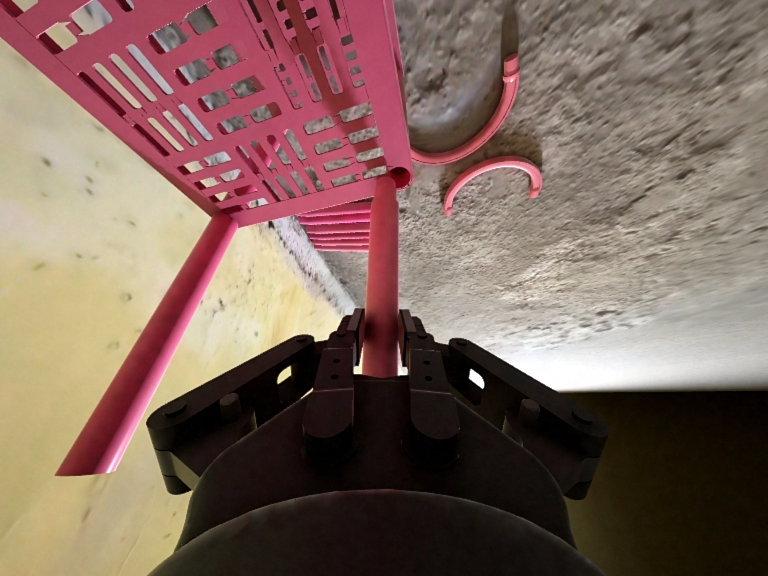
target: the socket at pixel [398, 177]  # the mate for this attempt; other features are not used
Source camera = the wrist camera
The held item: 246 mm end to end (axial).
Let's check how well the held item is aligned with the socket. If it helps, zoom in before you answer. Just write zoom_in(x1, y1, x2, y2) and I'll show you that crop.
zoom_in(320, 140, 440, 260)
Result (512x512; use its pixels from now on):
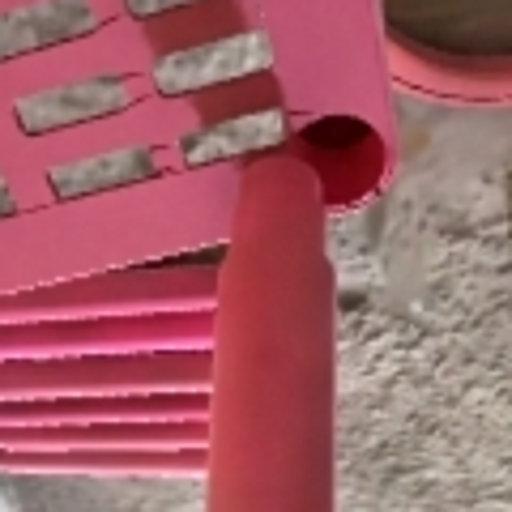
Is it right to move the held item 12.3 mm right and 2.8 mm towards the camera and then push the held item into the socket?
Not yet. Swing the held item's back end 11° towards the camera, pivoting on its leading end. Then make that move, and push it straight in.
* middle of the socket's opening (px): (336, 161)
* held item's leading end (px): (280, 189)
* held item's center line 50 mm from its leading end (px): (274, 385)
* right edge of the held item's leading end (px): (321, 188)
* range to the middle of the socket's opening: 23.1 cm
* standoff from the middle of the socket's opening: 5.0 mm
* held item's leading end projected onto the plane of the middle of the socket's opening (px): (280, 175)
